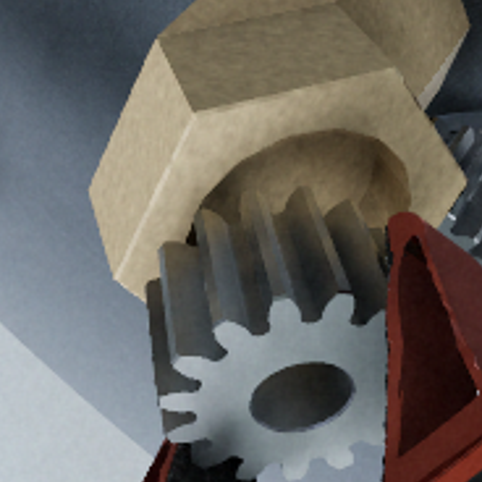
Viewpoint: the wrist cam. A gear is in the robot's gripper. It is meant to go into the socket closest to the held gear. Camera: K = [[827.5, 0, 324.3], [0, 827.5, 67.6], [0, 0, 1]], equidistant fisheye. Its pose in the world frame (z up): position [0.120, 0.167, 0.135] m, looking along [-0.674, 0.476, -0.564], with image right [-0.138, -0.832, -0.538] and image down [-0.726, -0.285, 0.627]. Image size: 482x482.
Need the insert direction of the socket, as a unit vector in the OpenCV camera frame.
[-0.39, -0.48, 0.79]
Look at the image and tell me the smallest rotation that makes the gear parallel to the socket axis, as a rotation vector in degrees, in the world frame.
[8, -2, -6]
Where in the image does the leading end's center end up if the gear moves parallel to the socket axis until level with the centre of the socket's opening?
x=252, y=252
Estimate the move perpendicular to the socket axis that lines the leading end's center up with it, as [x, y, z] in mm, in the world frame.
[-0.3, -5.3, -8.2]
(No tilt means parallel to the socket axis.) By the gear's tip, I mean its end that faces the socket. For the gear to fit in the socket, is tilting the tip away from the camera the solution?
No
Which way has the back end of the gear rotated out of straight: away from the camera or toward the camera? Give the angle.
Toward the camera, 7°
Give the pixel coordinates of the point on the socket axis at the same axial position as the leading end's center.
x=323, y=265
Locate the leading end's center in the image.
x=271, y=287
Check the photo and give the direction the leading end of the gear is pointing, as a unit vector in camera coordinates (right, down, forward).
[-0.23, -0.44, 0.87]
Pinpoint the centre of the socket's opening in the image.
x=303, y=231
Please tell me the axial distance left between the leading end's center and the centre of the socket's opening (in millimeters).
9.4 mm
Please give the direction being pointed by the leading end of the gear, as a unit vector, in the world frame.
[-0.23, 0.73, -0.64]
